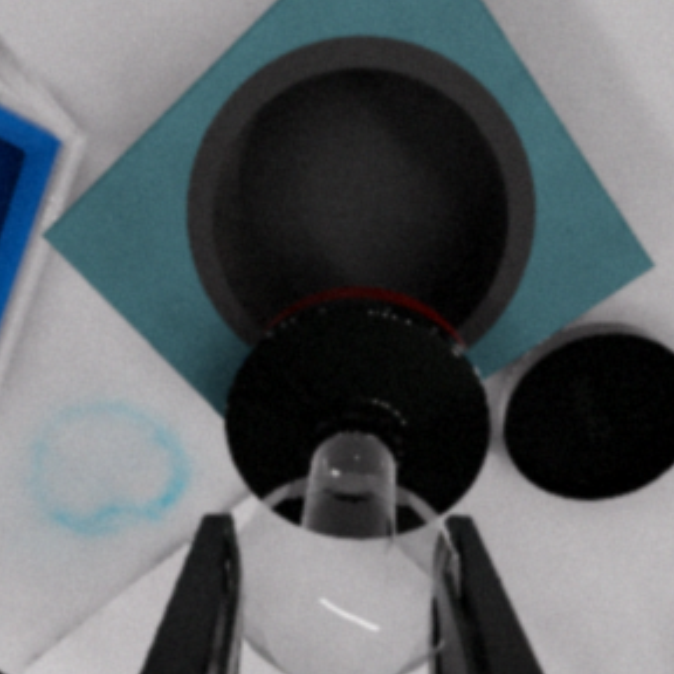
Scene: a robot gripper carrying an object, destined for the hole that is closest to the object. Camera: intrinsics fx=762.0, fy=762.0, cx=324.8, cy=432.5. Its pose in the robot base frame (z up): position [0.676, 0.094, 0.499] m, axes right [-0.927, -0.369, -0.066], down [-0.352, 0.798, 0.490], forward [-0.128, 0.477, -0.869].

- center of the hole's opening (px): (358, 231)
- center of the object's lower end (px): (359, 397)
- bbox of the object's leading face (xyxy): [244, 286, 476, 492]
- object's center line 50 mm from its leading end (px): (346, 544)
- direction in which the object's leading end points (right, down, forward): [0.08, -0.50, 0.86]
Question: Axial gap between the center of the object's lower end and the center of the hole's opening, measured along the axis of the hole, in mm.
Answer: Can't tell exactly when looking along the axis: probably 0 to 6 mm. A side view would help.
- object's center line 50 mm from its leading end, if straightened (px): (350, 540)
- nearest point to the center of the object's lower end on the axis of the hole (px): (357, 236)
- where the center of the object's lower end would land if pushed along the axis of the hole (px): (359, 389)
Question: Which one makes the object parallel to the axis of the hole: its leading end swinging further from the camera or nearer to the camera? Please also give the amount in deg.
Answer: further, 1°
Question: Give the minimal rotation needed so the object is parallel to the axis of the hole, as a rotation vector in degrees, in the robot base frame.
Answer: [1, 0, 0]
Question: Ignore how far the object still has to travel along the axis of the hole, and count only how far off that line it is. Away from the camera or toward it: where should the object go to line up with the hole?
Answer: Toward it
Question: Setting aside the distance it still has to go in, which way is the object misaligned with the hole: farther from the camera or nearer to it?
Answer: Farther
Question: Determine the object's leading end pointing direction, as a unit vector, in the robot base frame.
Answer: [-0.01, -0.02, -1.00]
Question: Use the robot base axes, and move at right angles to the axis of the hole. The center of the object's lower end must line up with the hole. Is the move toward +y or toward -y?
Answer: -y
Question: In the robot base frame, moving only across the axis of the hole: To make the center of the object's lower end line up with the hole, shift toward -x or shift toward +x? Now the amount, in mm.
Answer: +x, 14 mm
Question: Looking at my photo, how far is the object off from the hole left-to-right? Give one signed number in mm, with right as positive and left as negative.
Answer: +3 mm
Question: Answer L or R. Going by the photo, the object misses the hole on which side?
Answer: R
